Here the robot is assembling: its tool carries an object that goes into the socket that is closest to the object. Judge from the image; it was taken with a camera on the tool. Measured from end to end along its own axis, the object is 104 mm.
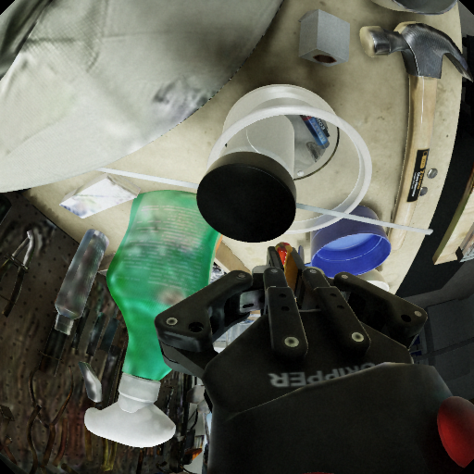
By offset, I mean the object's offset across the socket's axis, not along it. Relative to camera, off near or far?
Near
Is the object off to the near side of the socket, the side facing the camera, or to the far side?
near
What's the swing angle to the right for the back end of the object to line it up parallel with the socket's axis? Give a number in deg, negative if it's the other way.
0
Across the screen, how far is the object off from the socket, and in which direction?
6.9 mm to the left
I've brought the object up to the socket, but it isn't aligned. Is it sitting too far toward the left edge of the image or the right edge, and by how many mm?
The left edge, 6.9 mm
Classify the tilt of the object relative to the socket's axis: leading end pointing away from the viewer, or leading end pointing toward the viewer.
Toward
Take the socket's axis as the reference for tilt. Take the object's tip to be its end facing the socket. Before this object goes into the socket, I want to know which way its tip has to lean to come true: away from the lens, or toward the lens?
Away from the lens
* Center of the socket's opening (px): (324, 59)
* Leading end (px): (284, 245)
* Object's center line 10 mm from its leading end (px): (282, 256)
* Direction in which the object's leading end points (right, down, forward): [0.04, -0.82, -0.57]
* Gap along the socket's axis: 0.1283 m
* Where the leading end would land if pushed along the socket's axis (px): (313, 54)
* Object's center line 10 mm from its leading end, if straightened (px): (281, 257)
